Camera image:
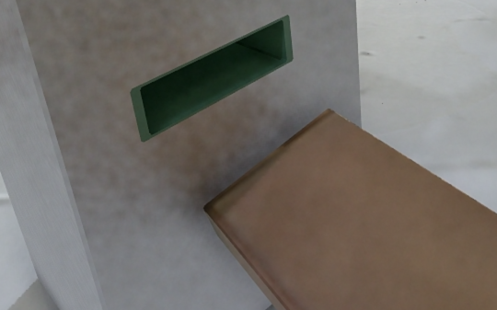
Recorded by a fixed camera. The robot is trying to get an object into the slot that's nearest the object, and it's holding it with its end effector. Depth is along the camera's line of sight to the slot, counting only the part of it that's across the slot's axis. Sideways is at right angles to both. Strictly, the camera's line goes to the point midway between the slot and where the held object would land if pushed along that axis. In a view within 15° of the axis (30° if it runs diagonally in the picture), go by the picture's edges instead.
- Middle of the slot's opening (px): [221, 73]
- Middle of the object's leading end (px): [273, 167]
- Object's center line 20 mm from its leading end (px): [336, 222]
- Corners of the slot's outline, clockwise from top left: [139, 88], [282, 19], [287, 61], [150, 136]
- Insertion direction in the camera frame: [-0.64, -0.22, 0.74]
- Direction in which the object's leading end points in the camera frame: [-0.50, -0.27, 0.82]
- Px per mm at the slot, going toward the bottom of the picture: 5.3
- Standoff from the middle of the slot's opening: 4.3 mm
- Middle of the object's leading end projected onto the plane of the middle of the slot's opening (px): [259, 158]

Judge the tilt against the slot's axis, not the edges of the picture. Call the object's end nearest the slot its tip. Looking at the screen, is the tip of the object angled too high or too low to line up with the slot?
Too high

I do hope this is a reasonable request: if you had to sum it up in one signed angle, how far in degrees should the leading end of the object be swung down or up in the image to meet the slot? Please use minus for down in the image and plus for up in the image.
-7.3°

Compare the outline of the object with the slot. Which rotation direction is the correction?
Clockwise

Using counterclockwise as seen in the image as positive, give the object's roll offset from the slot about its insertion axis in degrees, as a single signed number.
13.6

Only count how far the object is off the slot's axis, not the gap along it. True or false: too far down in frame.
True

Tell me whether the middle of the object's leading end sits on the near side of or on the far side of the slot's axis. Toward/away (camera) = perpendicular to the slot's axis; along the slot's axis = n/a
Far side

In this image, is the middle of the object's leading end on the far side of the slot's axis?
Yes

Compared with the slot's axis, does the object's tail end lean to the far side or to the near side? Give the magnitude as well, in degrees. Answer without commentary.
7.1 deg to the near side
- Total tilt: 10.2 deg
